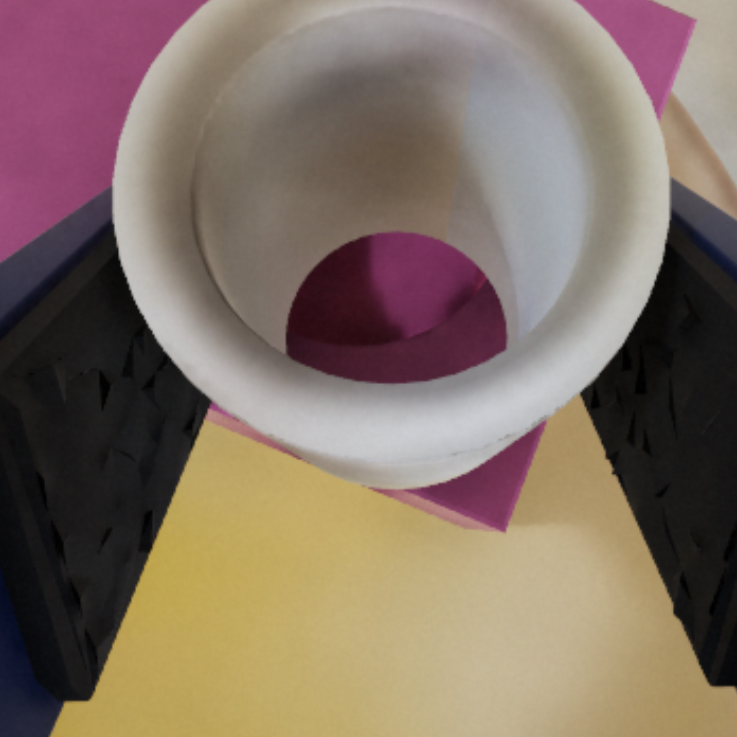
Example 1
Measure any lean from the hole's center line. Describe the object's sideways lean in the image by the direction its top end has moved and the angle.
Left, 4°

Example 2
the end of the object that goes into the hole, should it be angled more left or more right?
left

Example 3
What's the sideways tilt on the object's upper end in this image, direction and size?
Left, 4°

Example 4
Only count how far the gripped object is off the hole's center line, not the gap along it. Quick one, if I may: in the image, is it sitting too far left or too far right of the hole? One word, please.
right

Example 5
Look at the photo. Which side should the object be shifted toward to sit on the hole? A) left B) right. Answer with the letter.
A

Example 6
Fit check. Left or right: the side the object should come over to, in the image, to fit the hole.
Left

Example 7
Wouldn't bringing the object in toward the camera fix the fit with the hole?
No

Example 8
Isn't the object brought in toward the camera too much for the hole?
Yes

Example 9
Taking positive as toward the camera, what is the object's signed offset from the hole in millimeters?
+21.5 mm
